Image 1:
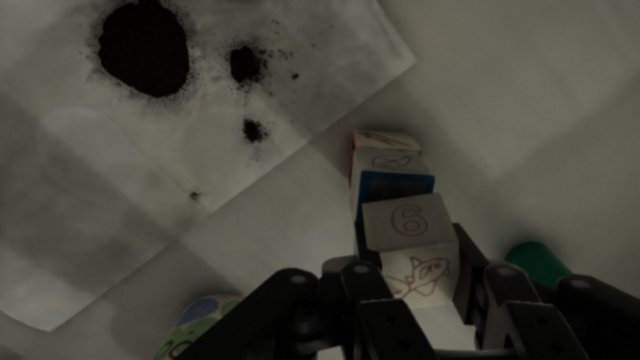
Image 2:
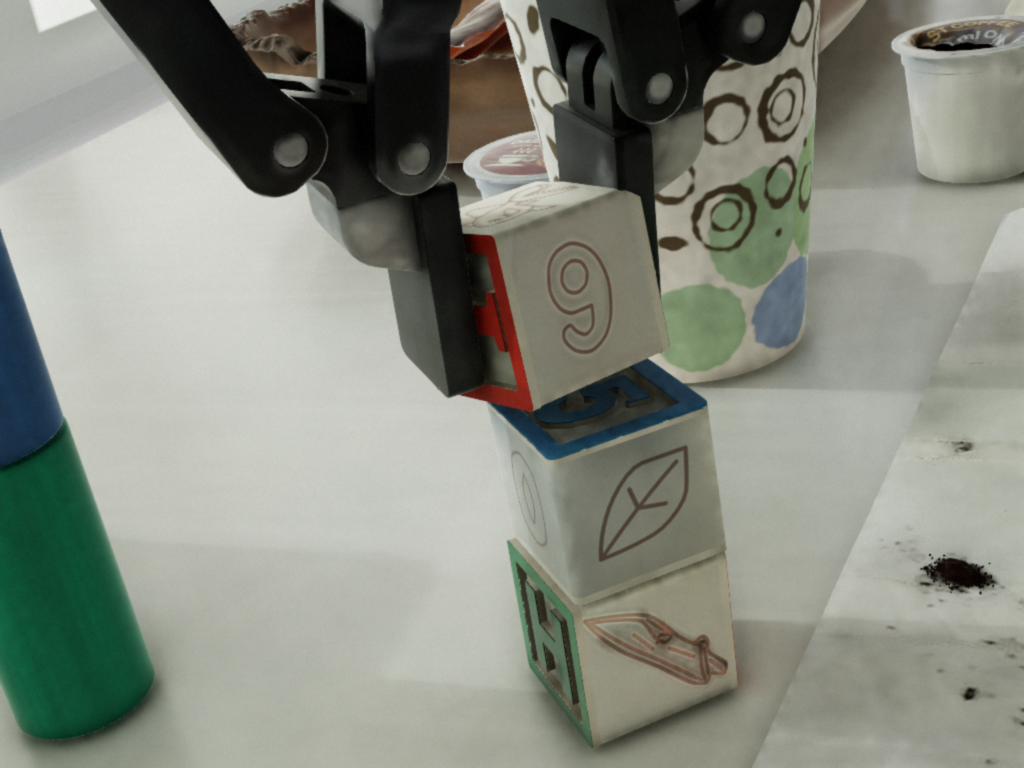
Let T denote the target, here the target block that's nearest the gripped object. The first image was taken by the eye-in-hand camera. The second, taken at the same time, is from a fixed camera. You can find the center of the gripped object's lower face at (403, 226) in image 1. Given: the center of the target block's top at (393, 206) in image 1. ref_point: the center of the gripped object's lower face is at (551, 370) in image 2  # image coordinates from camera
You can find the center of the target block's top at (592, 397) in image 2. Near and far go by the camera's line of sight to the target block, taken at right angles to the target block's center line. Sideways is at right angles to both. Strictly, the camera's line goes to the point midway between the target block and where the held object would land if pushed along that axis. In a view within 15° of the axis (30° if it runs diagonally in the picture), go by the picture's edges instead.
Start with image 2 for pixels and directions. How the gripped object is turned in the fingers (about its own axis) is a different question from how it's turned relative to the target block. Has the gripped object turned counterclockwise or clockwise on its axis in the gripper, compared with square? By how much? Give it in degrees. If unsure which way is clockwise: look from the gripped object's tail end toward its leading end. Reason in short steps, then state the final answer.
Across its leading end, its midline runs from (482, 401) to (616, 342)
Square in the fingers, that would run from (474, 398) to (626, 344)
So it's rolled about 12° counterclockwise
=> Counterclockwise, 12°
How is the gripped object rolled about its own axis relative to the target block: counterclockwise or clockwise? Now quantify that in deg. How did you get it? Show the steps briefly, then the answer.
Across its leading end, its midline runs from (482, 401) to (616, 342)
Matched to the target block, that would run from (472, 397) to (628, 345)
So it's rolled about 15° counterclockwise
=> Counterclockwise, 15°
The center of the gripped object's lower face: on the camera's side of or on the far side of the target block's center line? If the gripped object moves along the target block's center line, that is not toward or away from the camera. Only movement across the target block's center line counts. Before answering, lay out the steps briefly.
Image 2: leading end at (551, 370), target block at (592, 397)
Image 1: leading end at (403, 226), target block at (393, 206)
Let g be the gap along the axis, d the offset away from image 2's camera, and s the offset to the right in image 2
s ≈ -6.2 mm
In image 2 it looks 5.8 mm out along the axis: 0.89 g + 0.45 d + 0.01 s = 5.8
In image 1 it looks 0.7 mm across the axis (right is positive): -0.72 d - 0.69 s = 0.7
Solving: g = 4.1 mm, d = 5.0 mm
=> Far side
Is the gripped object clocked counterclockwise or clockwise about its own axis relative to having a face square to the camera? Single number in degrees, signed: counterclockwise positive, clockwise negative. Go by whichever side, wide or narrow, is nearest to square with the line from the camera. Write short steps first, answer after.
Across its leading end, its midline runs from (482, 401) to (616, 342)
Square to the camera, that would run from (467, 389) to (635, 351)
So it's rolled about 34° counterclockwise
=> 34
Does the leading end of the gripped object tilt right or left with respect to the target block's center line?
Right
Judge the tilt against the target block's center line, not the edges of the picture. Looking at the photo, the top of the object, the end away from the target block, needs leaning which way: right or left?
right
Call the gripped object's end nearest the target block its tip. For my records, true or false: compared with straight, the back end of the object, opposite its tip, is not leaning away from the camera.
False
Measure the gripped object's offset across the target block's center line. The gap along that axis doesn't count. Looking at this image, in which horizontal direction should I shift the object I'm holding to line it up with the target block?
To the right.
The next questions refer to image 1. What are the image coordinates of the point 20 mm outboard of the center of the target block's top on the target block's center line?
(402, 230)
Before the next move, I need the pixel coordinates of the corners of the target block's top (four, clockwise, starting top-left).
(361, 170), (436, 175), (424, 240), (353, 235)
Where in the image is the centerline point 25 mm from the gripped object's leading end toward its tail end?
(414, 270)
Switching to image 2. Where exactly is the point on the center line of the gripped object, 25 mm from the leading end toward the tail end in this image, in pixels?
(520, 232)
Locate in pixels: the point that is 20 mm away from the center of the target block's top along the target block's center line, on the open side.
(576, 291)
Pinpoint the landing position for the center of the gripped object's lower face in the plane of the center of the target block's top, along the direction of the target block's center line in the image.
(555, 390)
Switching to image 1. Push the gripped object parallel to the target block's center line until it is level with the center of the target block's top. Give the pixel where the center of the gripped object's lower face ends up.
(401, 222)
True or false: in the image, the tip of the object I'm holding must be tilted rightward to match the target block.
False
